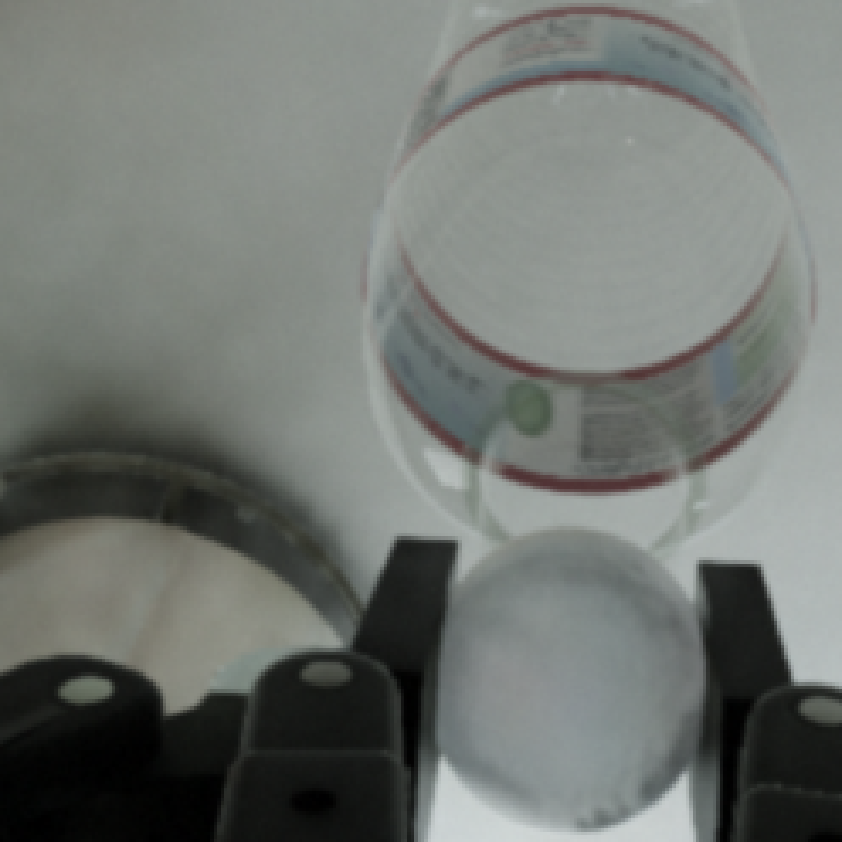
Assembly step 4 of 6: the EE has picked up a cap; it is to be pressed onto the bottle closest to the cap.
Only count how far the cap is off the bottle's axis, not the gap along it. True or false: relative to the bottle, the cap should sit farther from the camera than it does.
False
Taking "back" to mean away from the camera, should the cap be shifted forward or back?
forward
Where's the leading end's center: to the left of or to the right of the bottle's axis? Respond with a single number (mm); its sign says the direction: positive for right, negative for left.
-0.3
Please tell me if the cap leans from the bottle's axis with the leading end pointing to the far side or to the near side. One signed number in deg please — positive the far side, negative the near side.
20
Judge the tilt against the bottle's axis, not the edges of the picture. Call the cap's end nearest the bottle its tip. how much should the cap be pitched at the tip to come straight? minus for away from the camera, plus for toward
+20°
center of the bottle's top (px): (580, 533)
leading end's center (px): (569, 661)
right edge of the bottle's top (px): (685, 540)
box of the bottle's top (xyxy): [477, 440, 686, 621]
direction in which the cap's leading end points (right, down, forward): [0.03, 0.01, 1.00]
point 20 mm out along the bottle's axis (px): (573, 652)
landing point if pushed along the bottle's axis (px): (572, 611)
